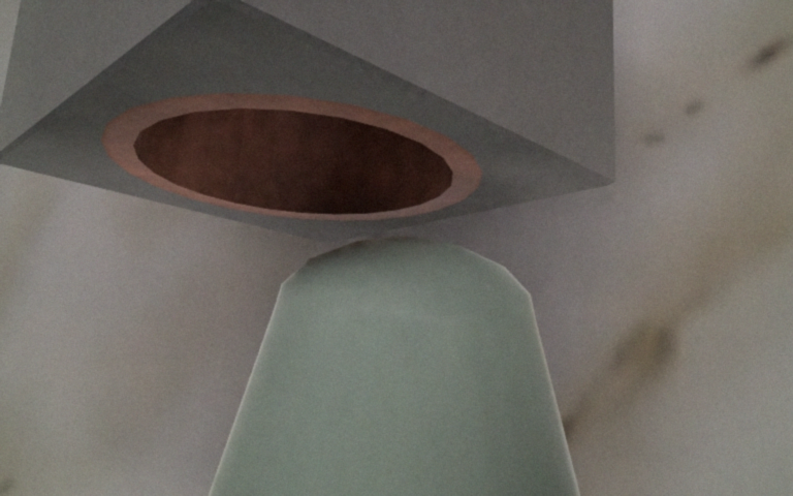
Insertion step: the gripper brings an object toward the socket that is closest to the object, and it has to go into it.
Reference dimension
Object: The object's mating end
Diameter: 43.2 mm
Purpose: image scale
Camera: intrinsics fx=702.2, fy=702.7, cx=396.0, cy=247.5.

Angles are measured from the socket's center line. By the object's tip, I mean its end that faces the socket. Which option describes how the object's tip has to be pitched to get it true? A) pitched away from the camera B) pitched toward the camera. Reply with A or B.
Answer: A

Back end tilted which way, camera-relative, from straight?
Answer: Away from the camera.

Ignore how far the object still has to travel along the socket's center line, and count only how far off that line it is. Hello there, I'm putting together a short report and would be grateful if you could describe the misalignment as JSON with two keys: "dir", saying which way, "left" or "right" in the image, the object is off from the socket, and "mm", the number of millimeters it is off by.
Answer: {"dir": "right", "mm": 16}

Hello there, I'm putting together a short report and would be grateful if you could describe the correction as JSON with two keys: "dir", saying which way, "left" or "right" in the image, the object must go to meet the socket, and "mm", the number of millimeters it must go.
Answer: {"dir": "left", "mm": 16}

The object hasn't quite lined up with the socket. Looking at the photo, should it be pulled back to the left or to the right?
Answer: It should be pulled back to the left.
